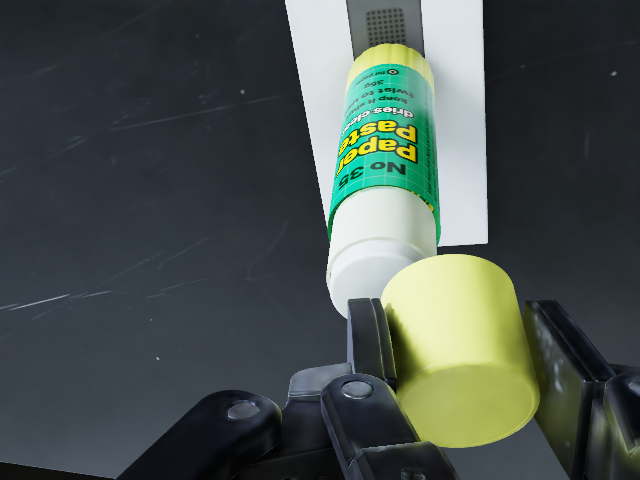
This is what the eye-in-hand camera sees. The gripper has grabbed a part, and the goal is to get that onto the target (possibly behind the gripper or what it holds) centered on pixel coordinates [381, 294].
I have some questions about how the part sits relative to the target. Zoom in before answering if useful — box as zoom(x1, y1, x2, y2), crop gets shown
zoom(220, 110, 580, 470)
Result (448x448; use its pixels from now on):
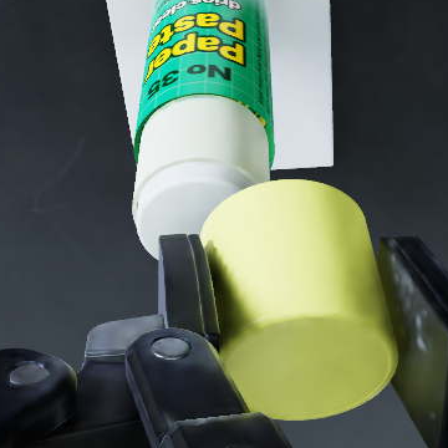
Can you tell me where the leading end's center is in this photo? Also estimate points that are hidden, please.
[282, 238]
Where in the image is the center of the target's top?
[200, 229]
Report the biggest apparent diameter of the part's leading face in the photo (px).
168
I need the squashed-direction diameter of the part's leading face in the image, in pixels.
112
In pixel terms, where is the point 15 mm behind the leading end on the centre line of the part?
[293, 303]
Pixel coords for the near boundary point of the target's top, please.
[198, 178]
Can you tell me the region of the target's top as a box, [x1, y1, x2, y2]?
[135, 179, 265, 275]
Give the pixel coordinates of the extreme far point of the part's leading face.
[279, 292]
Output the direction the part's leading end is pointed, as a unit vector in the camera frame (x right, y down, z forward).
[0.00, -0.67, 0.74]
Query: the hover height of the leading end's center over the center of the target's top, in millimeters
5.6
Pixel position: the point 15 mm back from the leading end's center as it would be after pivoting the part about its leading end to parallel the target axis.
[285, 298]
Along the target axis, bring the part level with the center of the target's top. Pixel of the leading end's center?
[281, 218]
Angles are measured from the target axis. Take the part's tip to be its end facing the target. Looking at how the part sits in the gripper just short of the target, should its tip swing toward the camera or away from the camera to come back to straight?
Its tip should swing 5° away from the camera.
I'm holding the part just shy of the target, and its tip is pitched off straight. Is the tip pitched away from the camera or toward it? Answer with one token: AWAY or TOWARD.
TOWARD
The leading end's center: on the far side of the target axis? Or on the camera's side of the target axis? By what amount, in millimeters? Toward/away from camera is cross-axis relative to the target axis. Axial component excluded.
2.9 mm to the camera's side
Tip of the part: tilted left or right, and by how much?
Left by 5°
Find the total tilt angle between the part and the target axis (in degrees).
7
